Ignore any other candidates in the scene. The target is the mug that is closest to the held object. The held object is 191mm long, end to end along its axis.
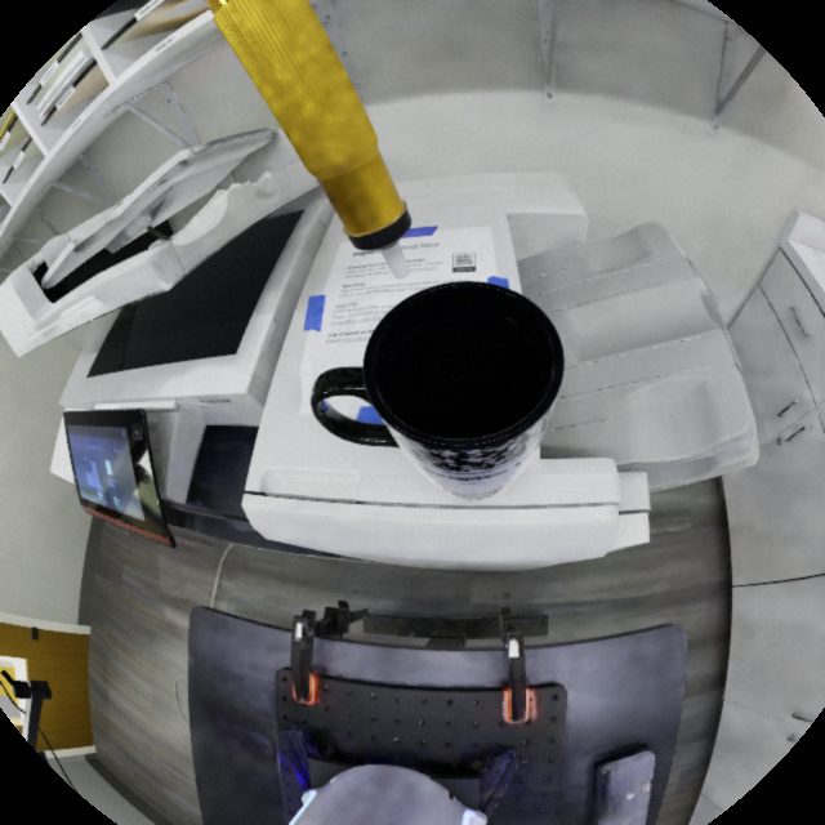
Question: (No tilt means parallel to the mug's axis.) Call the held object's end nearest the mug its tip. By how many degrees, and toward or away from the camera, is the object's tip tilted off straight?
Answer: 4 degrees, toward the camera.

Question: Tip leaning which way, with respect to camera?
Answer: Toward the camera.

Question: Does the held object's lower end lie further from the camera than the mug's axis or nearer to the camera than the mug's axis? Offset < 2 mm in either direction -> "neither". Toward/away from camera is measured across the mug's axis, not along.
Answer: further

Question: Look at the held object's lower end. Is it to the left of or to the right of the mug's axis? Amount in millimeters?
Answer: left, 15.2 mm

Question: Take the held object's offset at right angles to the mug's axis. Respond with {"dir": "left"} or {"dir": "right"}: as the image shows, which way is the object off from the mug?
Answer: {"dir": "left"}
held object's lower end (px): x=402, y=274
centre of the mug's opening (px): x=461, y=350
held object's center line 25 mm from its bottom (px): x=372, y=212
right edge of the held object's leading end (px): x=410, y=271
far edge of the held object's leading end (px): x=402, y=269
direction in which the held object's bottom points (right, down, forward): [0.33, 0.46, 0.82]
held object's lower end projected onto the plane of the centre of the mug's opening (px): x=425, y=351
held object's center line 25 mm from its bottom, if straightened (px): x=383, y=211
